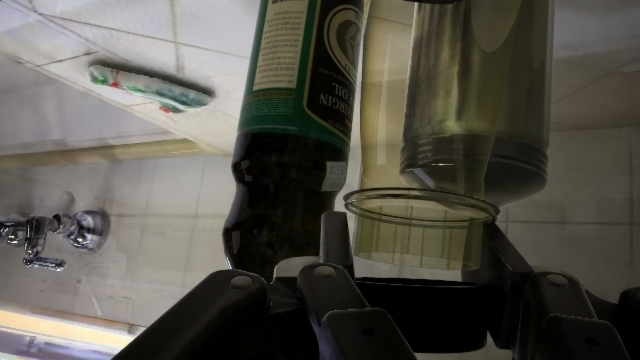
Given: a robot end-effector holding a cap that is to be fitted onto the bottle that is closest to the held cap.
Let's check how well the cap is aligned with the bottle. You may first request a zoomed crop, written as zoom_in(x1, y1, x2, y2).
zoom_in(330, 160, 530, 360)
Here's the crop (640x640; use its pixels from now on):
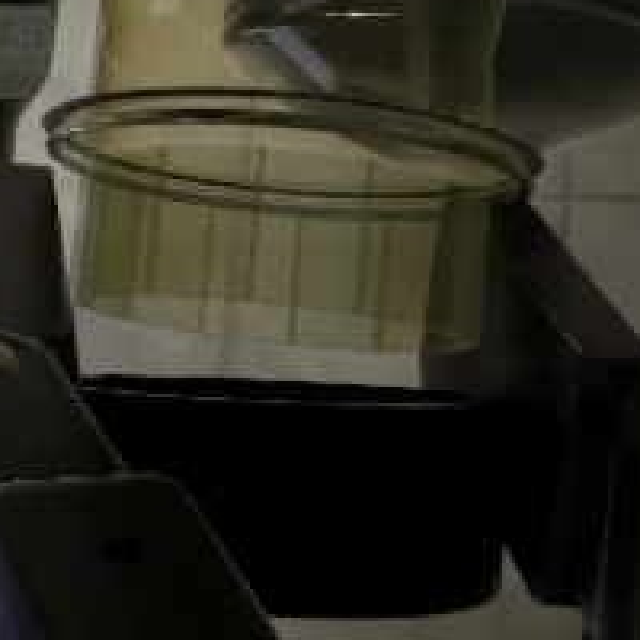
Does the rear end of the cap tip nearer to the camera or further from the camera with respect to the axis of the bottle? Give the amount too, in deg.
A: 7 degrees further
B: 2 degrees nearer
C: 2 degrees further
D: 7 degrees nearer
A
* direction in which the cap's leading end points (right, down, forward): [0.04, -0.99, 0.12]
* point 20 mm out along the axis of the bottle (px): (251, 562)
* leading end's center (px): (264, 387)
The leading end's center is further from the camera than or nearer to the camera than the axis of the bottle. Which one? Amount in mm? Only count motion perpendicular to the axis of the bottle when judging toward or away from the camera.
Hard to tell from this view: somewhere between 8 mm nearer and 4 mm further. I'd look again from closer, or from another side.
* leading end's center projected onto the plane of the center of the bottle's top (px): (269, 325)
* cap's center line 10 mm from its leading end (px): (261, 505)
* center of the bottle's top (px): (270, 325)
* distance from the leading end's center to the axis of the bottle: 0 mm
